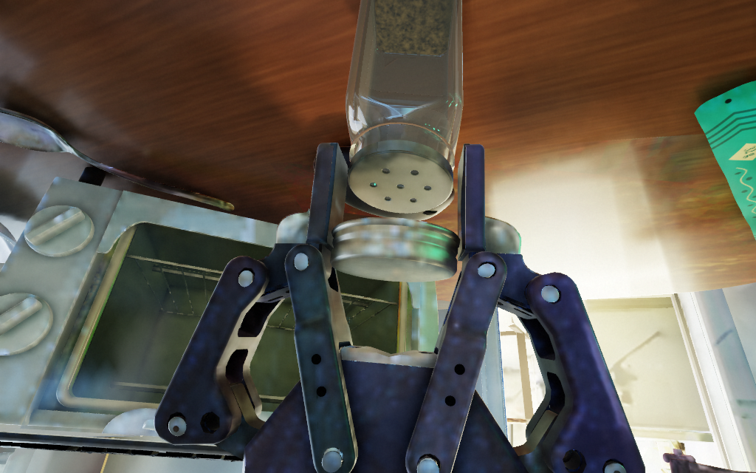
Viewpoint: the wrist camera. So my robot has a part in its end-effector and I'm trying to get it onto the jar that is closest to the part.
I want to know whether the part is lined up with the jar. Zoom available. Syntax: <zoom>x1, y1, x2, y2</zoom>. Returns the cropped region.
<zoom>310, 110, 520, 320</zoom>
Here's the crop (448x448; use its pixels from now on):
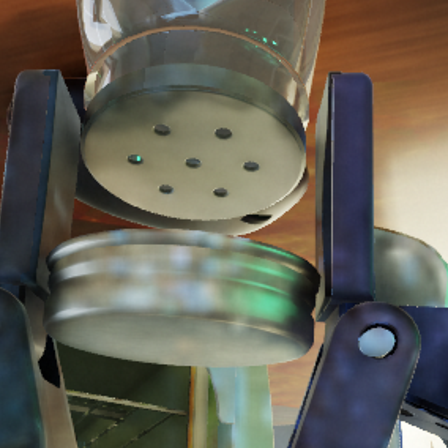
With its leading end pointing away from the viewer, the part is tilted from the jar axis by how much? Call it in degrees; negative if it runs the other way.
-10.9
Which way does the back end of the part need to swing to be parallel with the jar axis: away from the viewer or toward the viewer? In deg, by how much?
10.9° toward
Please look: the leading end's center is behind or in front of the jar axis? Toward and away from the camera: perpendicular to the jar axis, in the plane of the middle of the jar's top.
in front
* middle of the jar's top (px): (191, 164)
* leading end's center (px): (184, 273)
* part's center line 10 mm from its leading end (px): (181, 332)
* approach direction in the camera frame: [0.06, -0.89, 0.45]
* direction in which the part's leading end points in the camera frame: [0.06, -0.96, 0.27]
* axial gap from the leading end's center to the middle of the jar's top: 23.7 mm
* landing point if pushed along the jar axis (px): (189, 156)
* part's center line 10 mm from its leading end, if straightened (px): (182, 328)
